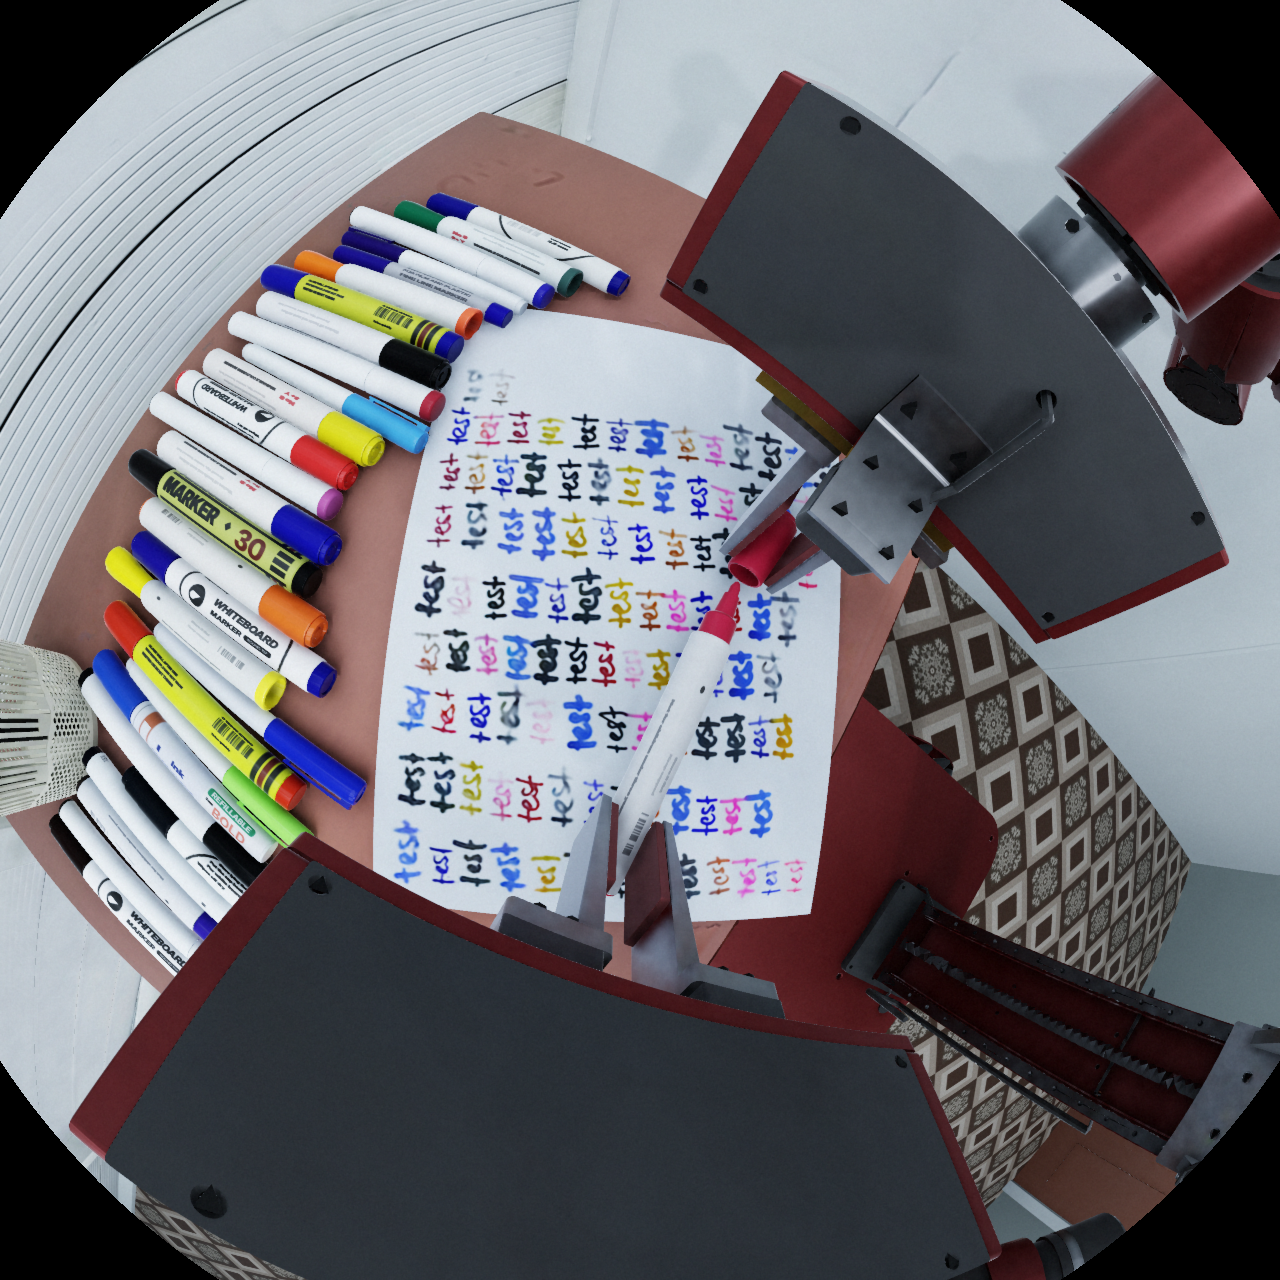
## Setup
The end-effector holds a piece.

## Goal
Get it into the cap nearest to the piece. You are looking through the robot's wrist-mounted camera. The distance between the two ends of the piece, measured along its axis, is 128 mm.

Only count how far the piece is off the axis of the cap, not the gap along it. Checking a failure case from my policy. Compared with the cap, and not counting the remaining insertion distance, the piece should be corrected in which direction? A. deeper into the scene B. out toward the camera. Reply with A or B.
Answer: A
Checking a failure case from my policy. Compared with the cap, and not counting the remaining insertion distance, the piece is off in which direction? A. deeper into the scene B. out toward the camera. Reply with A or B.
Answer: B
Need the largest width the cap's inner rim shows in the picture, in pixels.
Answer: 34 px
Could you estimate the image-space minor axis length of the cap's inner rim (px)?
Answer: 14 px
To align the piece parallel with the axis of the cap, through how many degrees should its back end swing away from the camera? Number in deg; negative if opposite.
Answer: 1
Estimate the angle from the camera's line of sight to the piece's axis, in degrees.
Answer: 67°
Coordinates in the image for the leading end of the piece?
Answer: [738, 581]
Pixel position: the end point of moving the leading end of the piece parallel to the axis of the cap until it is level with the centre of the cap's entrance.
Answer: [745, 570]
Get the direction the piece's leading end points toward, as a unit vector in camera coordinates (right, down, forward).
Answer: [0.43, -0.88, 0.22]
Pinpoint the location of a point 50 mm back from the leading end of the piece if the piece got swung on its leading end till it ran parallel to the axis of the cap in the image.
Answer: [665, 683]
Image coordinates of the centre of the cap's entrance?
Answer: [743, 575]
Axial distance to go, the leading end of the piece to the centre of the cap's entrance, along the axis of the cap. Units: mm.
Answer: 5.7 mm
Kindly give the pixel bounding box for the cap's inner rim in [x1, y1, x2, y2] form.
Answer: [729, 563, 758, 586]
